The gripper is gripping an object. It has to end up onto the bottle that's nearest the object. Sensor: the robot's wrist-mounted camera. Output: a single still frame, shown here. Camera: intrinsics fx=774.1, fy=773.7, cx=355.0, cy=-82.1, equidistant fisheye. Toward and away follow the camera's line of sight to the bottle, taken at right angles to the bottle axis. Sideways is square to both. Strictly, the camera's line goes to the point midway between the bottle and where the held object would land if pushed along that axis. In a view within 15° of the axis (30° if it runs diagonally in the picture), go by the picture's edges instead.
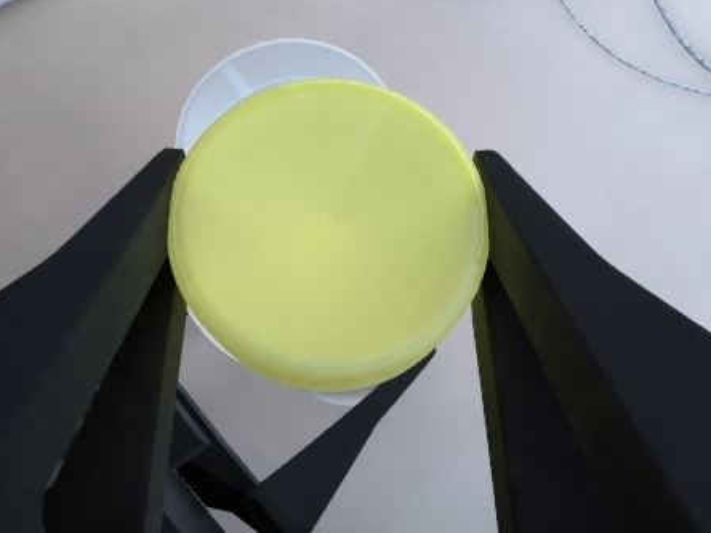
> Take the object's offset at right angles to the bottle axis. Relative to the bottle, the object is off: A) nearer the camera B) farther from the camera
A
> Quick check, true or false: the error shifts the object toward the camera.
True
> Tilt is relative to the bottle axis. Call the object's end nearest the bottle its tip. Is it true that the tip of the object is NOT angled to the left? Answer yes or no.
no
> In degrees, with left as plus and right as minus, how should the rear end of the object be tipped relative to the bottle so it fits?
+5°
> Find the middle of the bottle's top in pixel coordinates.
[286, 136]
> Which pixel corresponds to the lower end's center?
[328, 252]
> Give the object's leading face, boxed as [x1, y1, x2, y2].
[186, 125, 470, 392]
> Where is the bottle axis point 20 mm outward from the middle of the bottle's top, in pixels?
[266, 84]
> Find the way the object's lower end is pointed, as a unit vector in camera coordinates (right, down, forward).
[-0.03, 0.64, 0.77]
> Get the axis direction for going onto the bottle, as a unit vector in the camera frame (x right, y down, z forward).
[0.06, 0.61, 0.79]
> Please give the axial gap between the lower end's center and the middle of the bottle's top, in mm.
4.2
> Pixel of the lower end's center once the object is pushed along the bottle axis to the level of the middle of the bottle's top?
[331, 258]
